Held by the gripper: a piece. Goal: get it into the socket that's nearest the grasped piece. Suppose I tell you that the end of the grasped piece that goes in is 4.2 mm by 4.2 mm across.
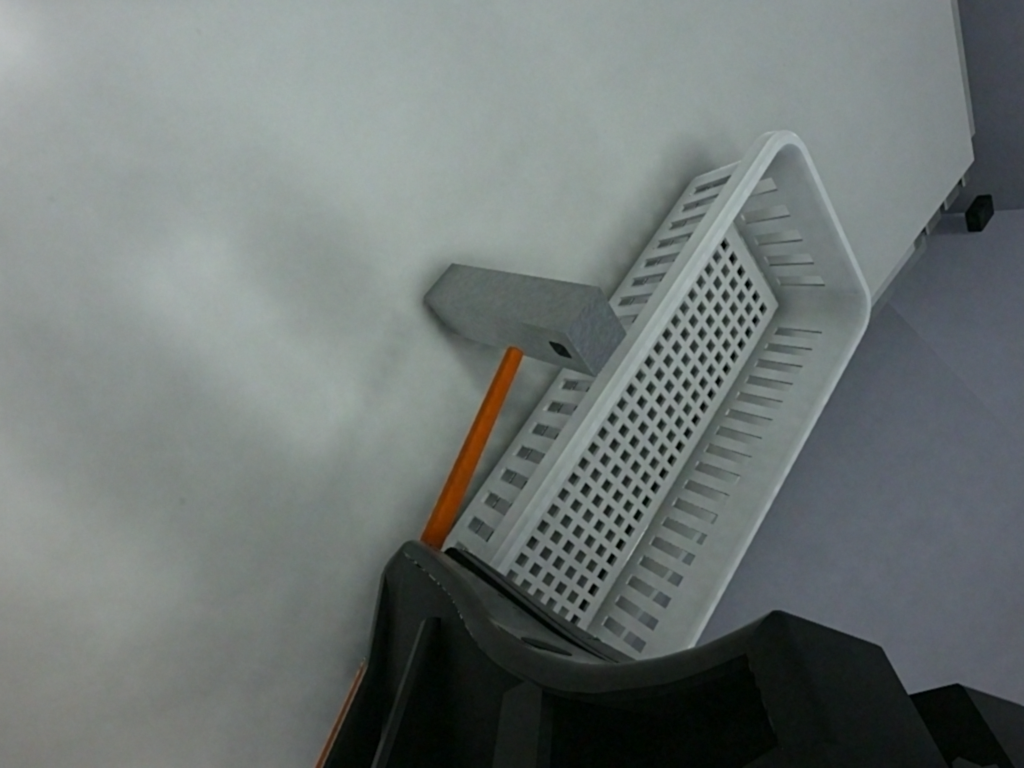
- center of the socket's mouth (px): (560, 349)
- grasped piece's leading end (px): (516, 349)
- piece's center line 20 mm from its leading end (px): (485, 418)
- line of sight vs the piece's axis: 79°
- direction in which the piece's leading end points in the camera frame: [0.40, -0.91, 0.13]
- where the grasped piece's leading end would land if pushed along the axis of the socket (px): (529, 332)

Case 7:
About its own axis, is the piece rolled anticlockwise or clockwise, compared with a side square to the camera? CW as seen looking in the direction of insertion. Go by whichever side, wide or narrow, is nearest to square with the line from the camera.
clockwise

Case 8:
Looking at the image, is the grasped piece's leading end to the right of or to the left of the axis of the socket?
left

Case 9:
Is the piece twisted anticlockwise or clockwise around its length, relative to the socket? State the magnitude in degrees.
Unclear from this view: probably between 12° clockwise and 17° anticlockwise. A closer look or another angle would help.

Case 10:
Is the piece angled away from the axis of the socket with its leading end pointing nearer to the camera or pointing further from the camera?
nearer

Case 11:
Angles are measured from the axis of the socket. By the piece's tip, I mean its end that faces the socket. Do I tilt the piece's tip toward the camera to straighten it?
No.

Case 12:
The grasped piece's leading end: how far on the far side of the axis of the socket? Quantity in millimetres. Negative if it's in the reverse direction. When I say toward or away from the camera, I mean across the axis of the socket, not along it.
3.3

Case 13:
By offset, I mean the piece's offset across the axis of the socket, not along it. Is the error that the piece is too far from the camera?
Yes
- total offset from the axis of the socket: 9.9 mm
